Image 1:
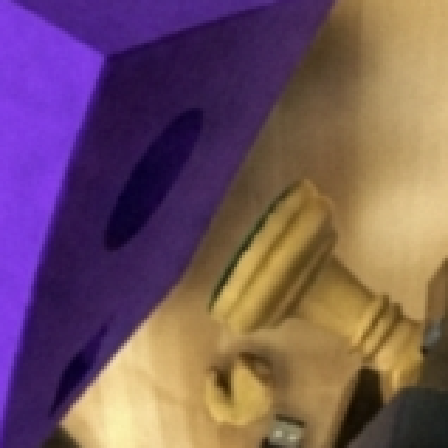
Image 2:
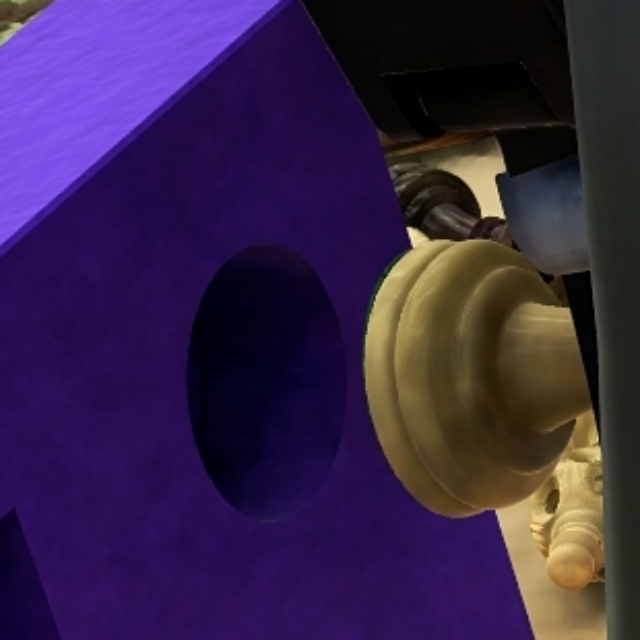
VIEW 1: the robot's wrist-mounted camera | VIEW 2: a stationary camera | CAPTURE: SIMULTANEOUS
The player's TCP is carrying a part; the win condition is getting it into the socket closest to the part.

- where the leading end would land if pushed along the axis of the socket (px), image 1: [155, 180]
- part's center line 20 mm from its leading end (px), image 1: [343, 308]
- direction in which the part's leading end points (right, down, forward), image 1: [-0.82, -0.57, -0.01]
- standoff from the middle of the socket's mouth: 23.2 mm
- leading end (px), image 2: [439, 379]
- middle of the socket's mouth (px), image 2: [268, 381]
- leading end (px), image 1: [255, 246]
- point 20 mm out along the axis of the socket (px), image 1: [241, 237]
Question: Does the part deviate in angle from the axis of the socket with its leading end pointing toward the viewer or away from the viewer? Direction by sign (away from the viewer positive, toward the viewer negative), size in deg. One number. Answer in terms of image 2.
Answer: 1
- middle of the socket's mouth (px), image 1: [154, 180]
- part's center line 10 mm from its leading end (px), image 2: [513, 370]
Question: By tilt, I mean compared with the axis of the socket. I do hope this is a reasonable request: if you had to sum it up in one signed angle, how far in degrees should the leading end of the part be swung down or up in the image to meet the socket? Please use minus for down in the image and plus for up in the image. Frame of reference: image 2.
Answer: +5°
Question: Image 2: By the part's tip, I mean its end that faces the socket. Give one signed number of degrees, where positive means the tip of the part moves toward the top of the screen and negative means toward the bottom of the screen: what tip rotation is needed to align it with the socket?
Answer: 5
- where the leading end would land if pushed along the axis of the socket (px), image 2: [268, 383]
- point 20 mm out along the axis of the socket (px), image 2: [415, 378]
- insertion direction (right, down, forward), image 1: [-0.83, -0.55, -0.09]
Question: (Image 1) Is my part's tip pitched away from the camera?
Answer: Yes.
